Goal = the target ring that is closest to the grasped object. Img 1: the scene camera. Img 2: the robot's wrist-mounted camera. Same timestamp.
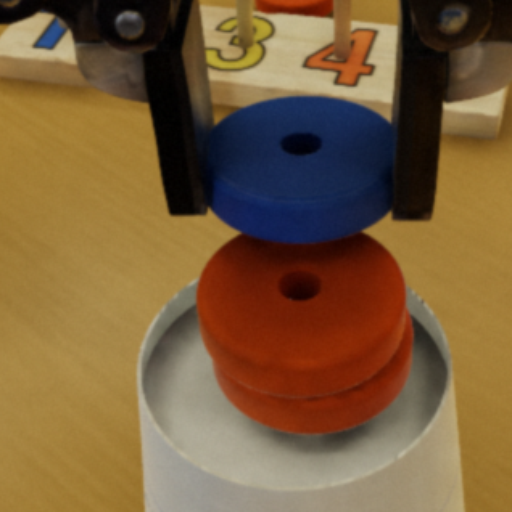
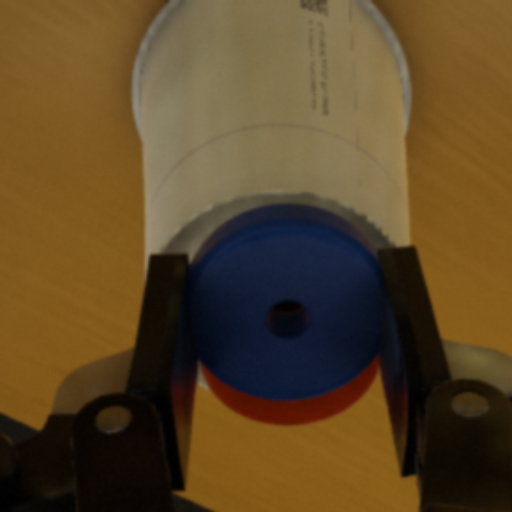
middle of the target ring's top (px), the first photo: [300, 284]
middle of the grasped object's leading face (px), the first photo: [302, 187]
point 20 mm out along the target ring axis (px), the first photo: [296, 199]
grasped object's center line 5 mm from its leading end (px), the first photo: [301, 165]
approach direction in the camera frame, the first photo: [0.07, 0.71, 0.70]
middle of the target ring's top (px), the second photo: [290, 364]
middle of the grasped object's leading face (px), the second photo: [286, 292]
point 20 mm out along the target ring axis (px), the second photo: [294, 434]
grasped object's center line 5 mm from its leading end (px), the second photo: [287, 305]
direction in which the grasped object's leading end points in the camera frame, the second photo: [-0.03, -0.53, 0.85]
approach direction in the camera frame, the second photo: [-0.03, -0.61, 0.79]
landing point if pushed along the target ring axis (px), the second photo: [285, 279]
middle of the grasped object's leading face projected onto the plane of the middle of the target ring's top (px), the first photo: [303, 204]
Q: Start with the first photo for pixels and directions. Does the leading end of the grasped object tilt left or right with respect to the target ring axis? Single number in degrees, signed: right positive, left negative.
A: -1
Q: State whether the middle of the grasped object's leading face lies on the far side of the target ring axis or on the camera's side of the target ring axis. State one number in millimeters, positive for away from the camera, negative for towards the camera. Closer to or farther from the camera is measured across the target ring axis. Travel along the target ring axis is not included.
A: 21.5
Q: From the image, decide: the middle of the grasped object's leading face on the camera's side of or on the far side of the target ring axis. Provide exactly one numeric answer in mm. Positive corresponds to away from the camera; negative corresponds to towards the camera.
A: 21.5
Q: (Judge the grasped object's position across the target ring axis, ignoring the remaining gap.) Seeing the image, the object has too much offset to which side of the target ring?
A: The right
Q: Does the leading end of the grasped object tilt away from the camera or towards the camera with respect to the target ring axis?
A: towards
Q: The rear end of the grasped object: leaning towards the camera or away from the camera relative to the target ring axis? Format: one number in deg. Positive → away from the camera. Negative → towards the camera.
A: 6
